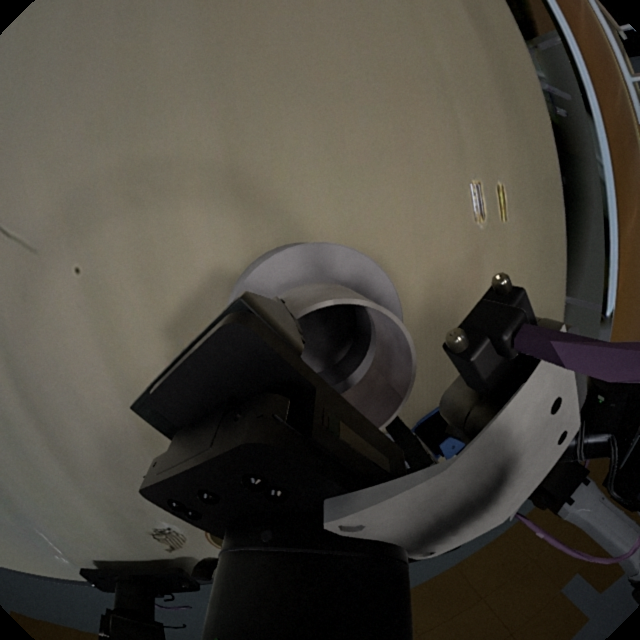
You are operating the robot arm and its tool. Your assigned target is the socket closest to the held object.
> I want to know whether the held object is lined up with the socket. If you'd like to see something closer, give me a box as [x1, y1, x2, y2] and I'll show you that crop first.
[140, 180, 430, 470]
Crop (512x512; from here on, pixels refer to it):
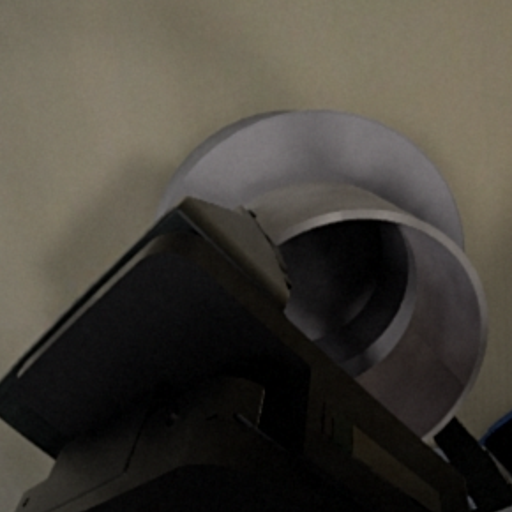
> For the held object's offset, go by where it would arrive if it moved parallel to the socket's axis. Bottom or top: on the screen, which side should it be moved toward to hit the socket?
bottom
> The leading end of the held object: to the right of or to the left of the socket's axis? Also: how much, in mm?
left, 12 mm
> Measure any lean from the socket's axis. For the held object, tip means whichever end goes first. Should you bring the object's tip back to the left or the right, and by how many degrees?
The left, 4°
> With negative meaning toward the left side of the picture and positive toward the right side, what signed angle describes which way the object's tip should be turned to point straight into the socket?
-4°
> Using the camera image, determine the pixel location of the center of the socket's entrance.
(320, 281)
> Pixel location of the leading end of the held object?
(316, 295)
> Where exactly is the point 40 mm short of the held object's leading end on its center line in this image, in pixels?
(347, 346)
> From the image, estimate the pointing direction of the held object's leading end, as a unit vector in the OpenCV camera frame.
[-0.22, -0.26, 0.94]
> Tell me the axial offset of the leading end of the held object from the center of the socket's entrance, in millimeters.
33 mm
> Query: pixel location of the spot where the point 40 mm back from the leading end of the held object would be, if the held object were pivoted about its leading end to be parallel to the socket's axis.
(356, 343)
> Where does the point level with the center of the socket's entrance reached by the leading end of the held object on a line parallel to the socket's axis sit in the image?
(293, 269)
